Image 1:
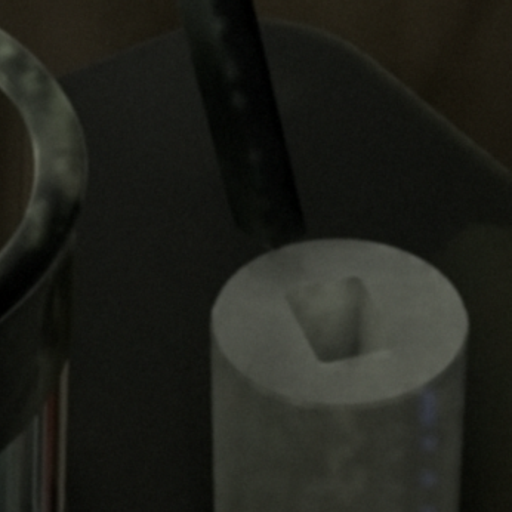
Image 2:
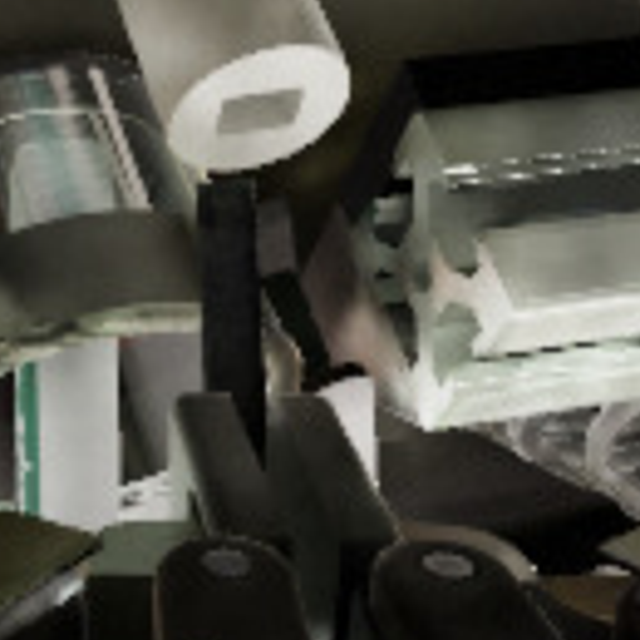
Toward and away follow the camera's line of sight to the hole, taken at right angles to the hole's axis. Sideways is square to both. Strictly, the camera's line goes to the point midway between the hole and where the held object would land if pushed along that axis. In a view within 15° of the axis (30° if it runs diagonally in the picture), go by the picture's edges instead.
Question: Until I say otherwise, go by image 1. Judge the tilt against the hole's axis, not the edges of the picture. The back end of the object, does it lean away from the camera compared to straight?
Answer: Yes

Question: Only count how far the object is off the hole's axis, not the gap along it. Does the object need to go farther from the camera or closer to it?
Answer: Closer to the camera, by 4 mm.

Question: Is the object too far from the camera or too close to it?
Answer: Too far from the camera, by 4 mm.

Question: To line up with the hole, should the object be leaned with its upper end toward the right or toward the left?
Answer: Its upper end should be leaned toward the right.

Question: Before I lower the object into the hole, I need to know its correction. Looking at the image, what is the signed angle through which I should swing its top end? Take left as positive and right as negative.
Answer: -12°

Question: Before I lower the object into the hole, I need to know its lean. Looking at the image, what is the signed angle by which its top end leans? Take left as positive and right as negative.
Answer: 12°

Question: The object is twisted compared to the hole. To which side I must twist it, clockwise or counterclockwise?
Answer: Clockwise

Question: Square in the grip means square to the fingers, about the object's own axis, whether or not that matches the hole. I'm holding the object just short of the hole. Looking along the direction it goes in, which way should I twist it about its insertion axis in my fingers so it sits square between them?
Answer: Clockwise

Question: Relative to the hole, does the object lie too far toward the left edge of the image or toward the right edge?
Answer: It lies too far toward the left edge.
